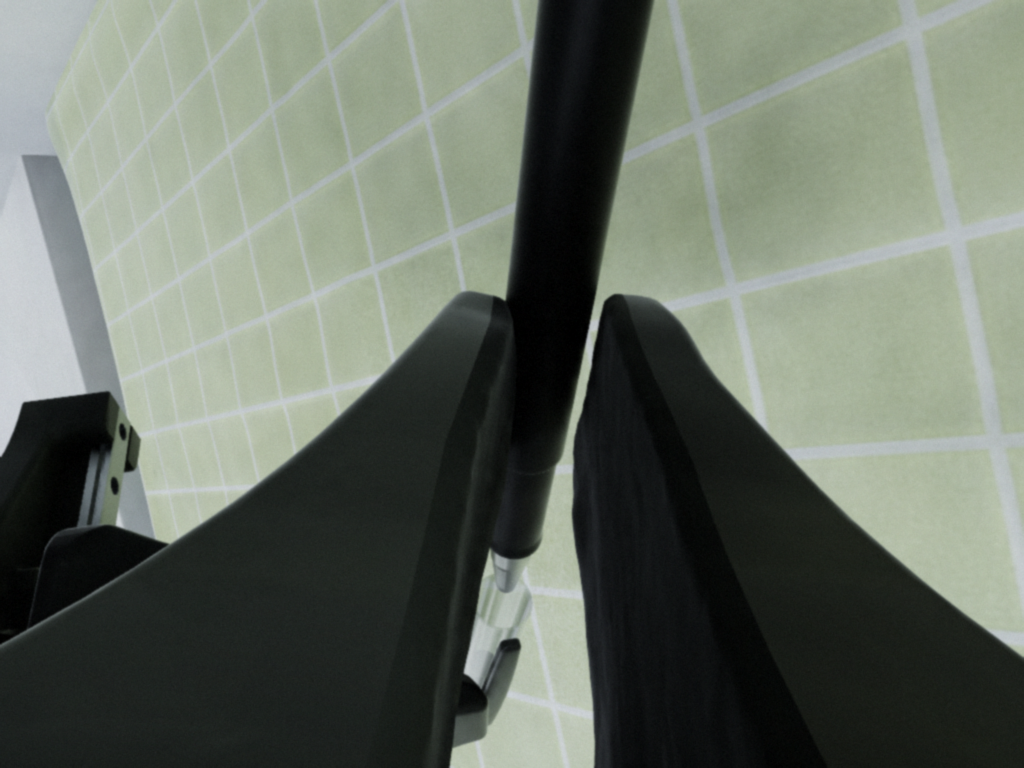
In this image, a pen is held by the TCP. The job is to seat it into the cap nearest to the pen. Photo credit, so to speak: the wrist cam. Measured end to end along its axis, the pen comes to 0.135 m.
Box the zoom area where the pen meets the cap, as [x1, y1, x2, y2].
[390, 450, 600, 660]
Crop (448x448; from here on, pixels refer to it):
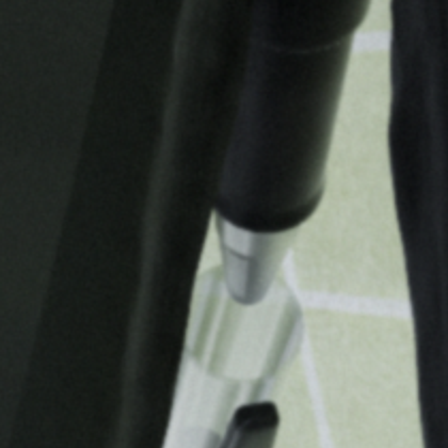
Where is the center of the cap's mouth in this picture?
(240, 321)
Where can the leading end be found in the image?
(246, 287)
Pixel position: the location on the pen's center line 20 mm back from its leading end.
(269, 143)
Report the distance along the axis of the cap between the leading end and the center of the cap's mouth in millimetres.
1.5 mm
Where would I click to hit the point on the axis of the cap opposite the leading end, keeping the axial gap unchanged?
(243, 313)
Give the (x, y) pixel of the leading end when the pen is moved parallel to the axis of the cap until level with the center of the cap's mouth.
(244, 296)
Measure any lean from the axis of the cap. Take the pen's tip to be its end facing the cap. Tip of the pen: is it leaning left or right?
Right.
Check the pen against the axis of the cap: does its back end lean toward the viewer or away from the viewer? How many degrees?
1.4 degrees away
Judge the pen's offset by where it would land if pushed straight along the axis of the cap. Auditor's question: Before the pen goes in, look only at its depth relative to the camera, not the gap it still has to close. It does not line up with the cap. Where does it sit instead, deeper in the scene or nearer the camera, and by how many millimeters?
Deeper in the scene, 2.0 mm
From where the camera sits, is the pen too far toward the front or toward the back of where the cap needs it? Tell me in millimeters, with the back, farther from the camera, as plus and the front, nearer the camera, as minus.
+2.0 mm
